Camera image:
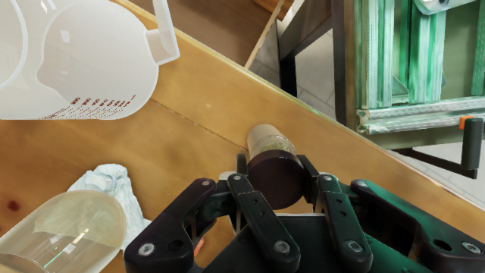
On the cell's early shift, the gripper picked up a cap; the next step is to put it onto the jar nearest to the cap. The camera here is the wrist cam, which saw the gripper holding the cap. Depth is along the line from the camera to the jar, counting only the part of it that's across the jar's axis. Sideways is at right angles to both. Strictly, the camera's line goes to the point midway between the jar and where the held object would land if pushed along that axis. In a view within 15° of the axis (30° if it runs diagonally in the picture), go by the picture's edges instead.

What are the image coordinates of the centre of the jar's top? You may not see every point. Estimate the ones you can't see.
(275, 162)

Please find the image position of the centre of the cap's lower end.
(273, 175)

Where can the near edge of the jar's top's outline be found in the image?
(266, 141)

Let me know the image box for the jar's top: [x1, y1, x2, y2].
[253, 140, 298, 183]

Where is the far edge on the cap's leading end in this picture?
(284, 197)

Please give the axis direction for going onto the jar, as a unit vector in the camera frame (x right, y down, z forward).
[-0.02, -0.19, 0.98]

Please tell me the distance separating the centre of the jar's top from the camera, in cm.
17.8 cm

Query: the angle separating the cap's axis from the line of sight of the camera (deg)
34°

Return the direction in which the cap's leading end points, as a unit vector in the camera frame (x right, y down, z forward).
[-0.03, -0.37, 0.93]

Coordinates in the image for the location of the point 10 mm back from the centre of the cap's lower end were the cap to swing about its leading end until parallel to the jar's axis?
(275, 181)

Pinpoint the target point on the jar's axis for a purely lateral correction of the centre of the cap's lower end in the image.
(280, 170)

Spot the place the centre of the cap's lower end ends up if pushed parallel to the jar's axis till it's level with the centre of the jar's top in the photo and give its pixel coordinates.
(269, 166)

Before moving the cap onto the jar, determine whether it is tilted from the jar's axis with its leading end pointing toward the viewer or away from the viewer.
Toward

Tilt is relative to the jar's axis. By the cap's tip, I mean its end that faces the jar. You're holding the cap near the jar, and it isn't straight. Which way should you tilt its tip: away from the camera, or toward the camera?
away

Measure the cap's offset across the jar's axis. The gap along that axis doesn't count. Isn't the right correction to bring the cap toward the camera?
Yes

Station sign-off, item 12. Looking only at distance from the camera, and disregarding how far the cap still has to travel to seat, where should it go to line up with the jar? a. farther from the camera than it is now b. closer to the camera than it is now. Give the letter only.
b
